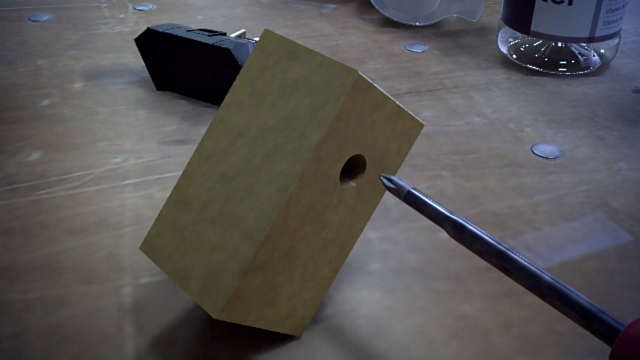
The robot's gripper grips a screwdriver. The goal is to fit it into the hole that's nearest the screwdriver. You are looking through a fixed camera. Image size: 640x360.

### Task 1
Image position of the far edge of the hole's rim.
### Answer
(362, 176)
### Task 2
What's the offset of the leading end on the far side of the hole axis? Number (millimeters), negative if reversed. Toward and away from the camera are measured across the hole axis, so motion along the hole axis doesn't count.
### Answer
0.5
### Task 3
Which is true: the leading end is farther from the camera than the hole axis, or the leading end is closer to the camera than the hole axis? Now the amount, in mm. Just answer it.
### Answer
0.5 mm farther
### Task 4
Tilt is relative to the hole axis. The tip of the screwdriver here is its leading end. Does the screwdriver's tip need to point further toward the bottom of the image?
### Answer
Yes
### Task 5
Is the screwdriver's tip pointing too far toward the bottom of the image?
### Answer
No
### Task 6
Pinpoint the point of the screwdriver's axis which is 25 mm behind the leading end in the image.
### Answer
(449, 221)
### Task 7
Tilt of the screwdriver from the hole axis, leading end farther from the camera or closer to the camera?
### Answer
closer
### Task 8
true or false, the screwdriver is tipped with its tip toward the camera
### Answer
true
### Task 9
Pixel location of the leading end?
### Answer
(380, 176)
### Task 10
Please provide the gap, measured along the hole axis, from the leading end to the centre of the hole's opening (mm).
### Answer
8.8
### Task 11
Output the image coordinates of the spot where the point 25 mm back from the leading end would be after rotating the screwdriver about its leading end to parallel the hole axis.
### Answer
(450, 215)
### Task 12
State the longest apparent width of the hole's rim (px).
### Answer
38
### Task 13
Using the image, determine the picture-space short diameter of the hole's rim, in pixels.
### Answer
22
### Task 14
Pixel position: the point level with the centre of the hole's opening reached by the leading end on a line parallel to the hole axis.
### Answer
(358, 163)
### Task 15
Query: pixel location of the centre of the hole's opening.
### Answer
(353, 171)
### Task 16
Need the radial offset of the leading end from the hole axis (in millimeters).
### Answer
2.8
